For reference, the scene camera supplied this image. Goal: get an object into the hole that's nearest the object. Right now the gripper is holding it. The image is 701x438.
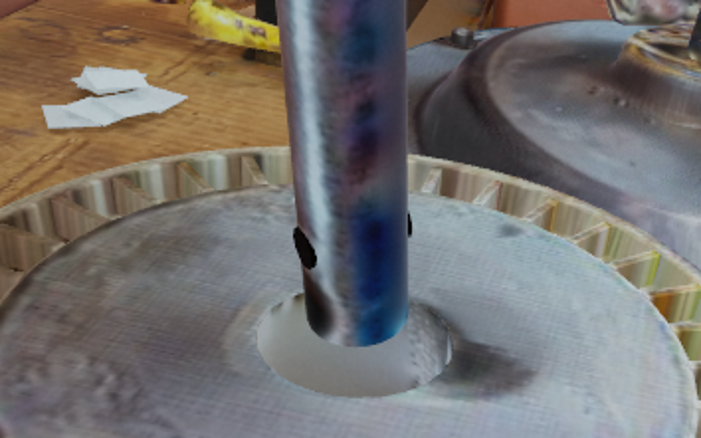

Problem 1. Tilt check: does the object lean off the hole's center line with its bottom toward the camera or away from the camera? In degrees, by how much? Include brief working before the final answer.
If it were straight, the object would be seen about 57° from end-on
It's seen about 49° from end-on
Its top leans 57 - 49 = 8° toward the camera, so its bottom points away from the camera
So: Away, 8°

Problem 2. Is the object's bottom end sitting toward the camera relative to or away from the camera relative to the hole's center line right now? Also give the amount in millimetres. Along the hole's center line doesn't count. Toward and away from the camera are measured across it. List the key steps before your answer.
Bottom at [357, 314], hole at [356, 338]
Gap along the axis ≈ 4.3 mm
Pushed straight in, it lands at [356, 339]
Its miss has a component of 1.4 px toward the camera
Scale that way ≈ 4.05 px/mm
Offset = 1.4 / 4.05 = 0.3 mm
So: Toward, 0.3 mm

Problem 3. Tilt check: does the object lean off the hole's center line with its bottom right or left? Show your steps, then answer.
Bottom at [357, 314]
30 mm back along its center line: [347, 123]
If it were straight, that would be at [369, 108]
The difference has a component of 20.5 px left
At about 8.46 px/mm, that's 20.5 / 8.46 = 2.4 mm
Its top leans asin(2.4 / 30) = 5° that way, so its bottom points right
So: Right
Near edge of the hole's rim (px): [352, 398]
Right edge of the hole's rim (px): [453, 344]
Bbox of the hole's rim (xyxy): [255, 286, 453, 398]
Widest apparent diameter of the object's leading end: 102 px
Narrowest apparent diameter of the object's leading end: 67 px
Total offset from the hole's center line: 0.3 mm
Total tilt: 10°
